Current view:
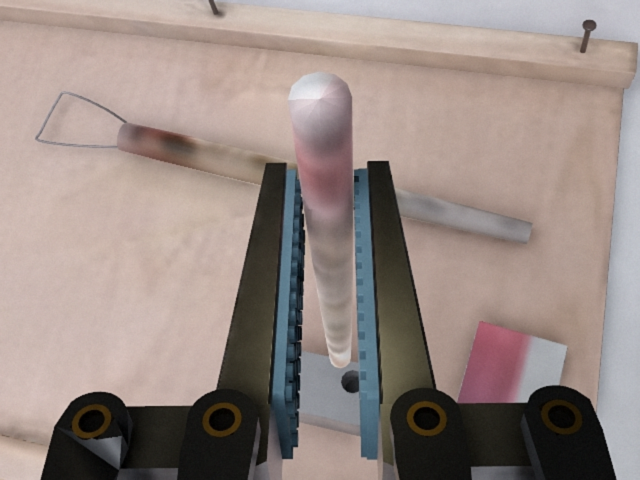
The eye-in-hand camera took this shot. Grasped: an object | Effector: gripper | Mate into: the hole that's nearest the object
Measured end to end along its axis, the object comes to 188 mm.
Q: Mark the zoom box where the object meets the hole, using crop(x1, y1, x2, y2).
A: crop(290, 320, 390, 420)
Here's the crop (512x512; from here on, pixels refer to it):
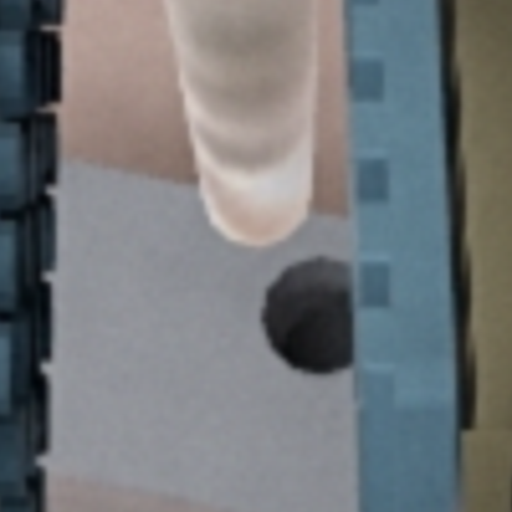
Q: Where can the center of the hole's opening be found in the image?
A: (321, 315)
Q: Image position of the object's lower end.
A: (257, 192)
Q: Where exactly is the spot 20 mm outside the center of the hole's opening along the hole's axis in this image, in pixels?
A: (302, 261)
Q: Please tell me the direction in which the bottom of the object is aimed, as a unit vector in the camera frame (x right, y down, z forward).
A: [0.04, 0.38, 0.92]
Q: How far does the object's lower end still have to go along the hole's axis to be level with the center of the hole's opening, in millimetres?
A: Can't tell exactly from nearly end-on: roughly 11 to 46 mm. A side view would help.
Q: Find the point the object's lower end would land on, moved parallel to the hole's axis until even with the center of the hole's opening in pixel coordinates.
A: (293, 291)
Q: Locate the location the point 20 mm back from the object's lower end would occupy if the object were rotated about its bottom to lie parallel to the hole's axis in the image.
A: (232, 124)
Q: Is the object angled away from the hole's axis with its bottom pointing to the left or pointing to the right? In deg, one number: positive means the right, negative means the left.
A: -4
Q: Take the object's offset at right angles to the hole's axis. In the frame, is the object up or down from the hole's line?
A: It's up from the line in the frame.
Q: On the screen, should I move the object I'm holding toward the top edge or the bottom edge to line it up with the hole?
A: bottom
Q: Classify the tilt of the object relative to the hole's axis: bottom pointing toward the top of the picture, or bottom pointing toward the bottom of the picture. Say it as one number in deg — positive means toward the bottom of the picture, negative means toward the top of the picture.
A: -1
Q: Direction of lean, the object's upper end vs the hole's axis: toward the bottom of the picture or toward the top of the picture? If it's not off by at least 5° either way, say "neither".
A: neither
